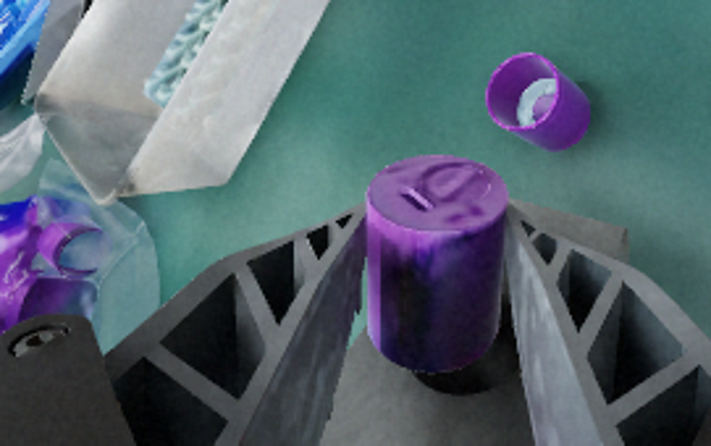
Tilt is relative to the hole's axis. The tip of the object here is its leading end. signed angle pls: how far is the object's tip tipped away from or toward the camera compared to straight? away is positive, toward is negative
-7°
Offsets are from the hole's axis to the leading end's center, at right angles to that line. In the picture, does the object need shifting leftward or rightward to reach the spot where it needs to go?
It needs shifting rightward.
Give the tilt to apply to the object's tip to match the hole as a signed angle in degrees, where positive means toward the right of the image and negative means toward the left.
+13°
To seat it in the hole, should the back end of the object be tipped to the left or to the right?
left
